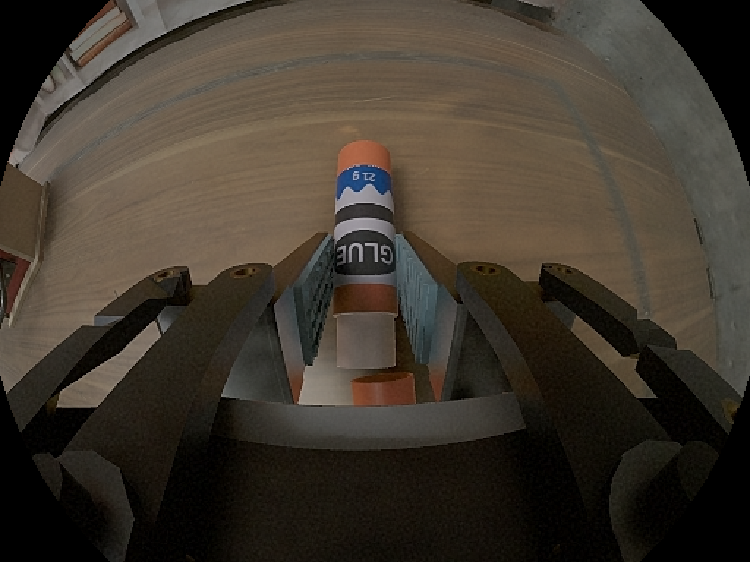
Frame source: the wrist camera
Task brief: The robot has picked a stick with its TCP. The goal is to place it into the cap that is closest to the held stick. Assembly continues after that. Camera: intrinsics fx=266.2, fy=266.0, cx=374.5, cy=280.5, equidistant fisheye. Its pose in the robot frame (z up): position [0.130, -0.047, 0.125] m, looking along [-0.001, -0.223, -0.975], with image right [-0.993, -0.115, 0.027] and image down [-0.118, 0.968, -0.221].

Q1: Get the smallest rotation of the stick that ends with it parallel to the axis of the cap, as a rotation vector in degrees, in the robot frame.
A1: [-1, 0, 5]
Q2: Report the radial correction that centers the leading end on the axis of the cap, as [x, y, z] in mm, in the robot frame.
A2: [-5.8, -1.3, -5.3]
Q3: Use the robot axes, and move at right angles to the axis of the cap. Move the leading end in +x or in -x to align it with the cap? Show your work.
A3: Move right ≈ 5.8 mm, along [-0.98, -0.21, 0.01]
Move away from the camera ≈ 5.4 mm, along [-0.01, 0.00, -1.00]
x: 5.8 × -0.98 + 5.4 × -0.01 = -5.7 mm
Answer: -x
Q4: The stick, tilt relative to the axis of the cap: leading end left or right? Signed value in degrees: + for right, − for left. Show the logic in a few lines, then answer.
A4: Leading end at (366, 366)
50 mm back along its center line: (364, 245)
If it were straight, that would be at (355, 245)
The difference has a component of 9.3 px right
At about 2.35 px/mm, that's 9.3 / 2.35 = 4.0 mm
Its back end leans asin(4.0 / 50) = 5° that way, so its leading end points left
Answer: -5
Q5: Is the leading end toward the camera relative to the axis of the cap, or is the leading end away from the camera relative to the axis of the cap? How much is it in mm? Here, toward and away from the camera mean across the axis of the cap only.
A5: Hard to tell from this view: somewhere between 18.0 mm toward and 0.0 mm. A closer look or another angle would help.
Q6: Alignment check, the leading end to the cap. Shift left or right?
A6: right
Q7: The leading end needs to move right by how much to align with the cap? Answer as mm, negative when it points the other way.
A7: 5.8
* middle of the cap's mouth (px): (382, 377)
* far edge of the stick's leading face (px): (366, 364)
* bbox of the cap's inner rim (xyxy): [354, 372, 410, 382]
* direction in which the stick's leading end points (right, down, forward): [0.02, 0.97, -0.23]
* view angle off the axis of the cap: 82 degrees
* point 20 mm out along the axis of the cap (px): (377, 330)
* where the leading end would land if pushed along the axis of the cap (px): (367, 380)
